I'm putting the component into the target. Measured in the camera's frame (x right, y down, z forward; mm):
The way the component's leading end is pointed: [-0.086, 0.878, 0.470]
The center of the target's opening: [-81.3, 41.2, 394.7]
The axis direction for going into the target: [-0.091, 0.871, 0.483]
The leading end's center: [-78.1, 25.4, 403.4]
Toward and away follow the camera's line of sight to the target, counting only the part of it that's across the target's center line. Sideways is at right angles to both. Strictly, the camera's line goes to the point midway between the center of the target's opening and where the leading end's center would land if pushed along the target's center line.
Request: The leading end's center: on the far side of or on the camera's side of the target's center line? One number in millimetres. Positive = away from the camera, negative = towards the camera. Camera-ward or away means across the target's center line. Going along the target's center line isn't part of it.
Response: 15
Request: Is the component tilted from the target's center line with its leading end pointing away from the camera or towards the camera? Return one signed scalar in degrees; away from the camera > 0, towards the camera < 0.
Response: -1
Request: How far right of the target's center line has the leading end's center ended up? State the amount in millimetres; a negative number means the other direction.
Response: 5
